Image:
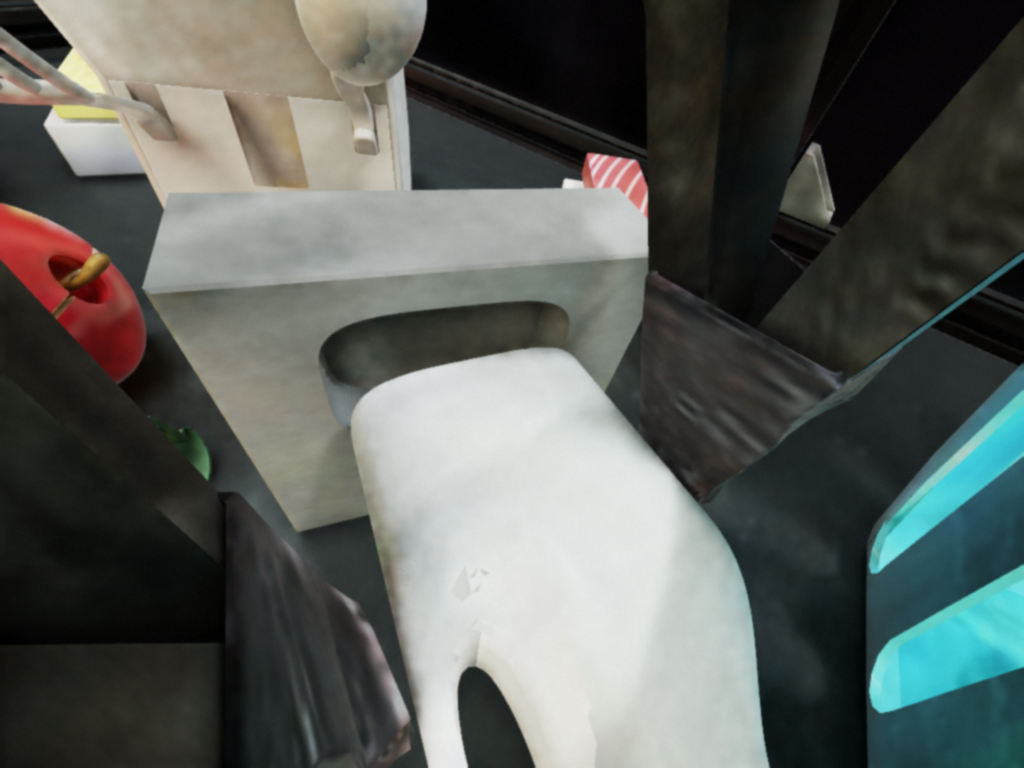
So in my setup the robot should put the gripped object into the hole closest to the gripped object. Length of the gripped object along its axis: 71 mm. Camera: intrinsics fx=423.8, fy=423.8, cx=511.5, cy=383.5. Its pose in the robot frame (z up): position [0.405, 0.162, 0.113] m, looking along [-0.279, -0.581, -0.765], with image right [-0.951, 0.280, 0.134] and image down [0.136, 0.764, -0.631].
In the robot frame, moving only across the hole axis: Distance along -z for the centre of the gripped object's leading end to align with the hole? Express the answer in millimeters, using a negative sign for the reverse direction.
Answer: -5.1
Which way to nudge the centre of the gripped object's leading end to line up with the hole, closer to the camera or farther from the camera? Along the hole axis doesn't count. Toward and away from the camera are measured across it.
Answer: closer
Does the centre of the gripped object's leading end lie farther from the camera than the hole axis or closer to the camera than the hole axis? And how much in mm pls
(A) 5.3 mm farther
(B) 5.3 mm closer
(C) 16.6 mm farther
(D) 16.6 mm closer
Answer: A
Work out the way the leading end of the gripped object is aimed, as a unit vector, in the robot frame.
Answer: [0.13, -0.98, -0.14]
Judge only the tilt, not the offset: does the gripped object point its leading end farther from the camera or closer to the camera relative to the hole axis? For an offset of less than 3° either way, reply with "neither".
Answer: farther
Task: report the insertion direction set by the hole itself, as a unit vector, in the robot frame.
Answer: [0.04, -1.00, 0.00]
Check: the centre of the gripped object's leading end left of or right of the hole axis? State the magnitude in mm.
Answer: right, 0.4 mm
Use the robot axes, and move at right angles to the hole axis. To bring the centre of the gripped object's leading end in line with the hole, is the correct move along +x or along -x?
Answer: +x
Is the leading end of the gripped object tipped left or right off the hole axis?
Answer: left
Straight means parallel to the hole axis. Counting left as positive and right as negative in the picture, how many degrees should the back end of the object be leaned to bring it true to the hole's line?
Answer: 7°
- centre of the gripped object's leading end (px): (469, 414)
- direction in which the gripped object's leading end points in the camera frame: [-0.41, -0.64, 0.64]
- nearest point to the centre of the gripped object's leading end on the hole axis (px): (462, 399)
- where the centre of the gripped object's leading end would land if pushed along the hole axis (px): (460, 388)
